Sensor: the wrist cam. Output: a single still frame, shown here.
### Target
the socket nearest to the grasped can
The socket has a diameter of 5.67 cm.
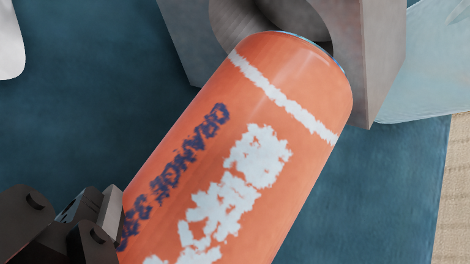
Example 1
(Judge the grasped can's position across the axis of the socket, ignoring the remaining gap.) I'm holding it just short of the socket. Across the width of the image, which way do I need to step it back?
To the left.

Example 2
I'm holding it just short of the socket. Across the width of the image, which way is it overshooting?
To the right.

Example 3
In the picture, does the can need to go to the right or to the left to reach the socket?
It needs to go to the left.

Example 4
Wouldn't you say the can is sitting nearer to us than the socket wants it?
No

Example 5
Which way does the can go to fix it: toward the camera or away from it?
Toward the camera, 6.7 mm.

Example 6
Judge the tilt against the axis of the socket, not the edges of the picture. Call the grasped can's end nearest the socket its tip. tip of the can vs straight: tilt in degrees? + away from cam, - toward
-4°

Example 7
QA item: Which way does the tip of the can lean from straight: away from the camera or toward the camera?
The tip leans 4° toward the camera.
